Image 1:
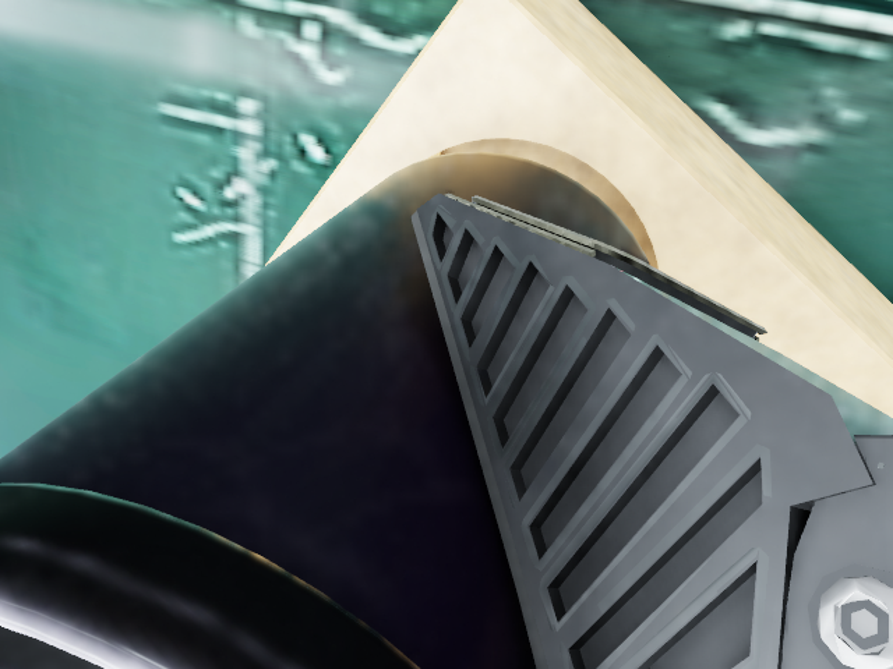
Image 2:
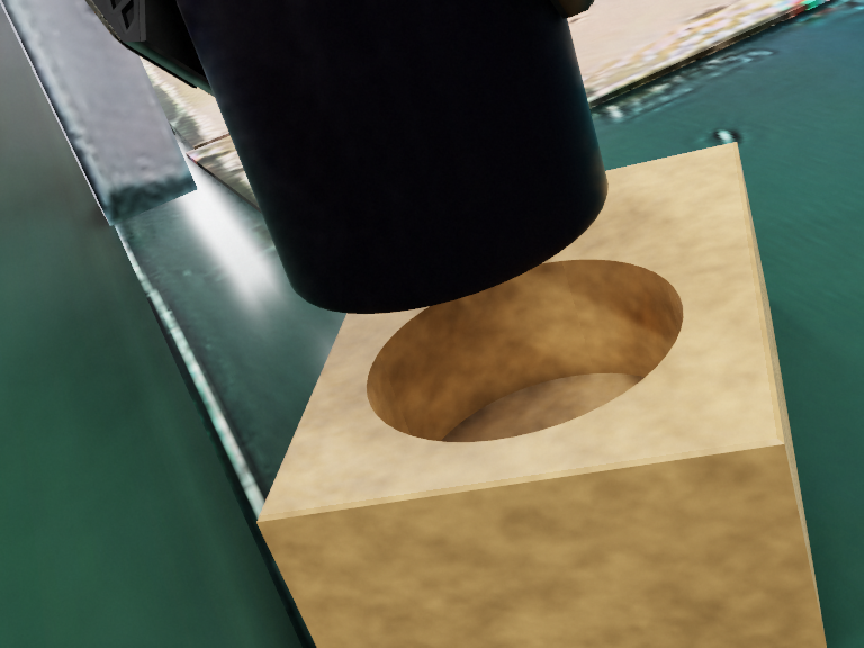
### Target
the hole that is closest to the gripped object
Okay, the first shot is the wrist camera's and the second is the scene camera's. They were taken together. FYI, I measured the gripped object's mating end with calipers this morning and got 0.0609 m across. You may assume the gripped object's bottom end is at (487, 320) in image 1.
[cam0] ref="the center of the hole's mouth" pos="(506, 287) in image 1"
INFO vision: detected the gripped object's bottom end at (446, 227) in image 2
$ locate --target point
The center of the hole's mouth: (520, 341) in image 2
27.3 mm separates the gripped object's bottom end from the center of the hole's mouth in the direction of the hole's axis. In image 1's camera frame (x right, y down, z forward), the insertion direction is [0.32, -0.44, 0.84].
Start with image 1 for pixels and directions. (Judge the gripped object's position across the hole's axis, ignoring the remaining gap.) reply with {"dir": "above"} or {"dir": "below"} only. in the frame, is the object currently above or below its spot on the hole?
{"dir": "above"}

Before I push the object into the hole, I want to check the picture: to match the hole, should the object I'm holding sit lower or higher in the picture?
lower

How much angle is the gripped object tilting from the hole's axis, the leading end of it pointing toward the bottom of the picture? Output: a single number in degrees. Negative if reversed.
-0.6
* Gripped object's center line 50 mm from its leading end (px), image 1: (377, 495)
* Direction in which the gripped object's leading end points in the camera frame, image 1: [0.32, -0.45, 0.84]
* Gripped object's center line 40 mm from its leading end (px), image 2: (378, 18)
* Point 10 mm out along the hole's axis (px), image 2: (506, 298)
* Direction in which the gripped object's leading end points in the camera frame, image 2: [0.29, 0.84, 0.45]
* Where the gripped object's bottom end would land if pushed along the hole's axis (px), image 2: (488, 350)
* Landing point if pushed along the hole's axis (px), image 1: (523, 265)
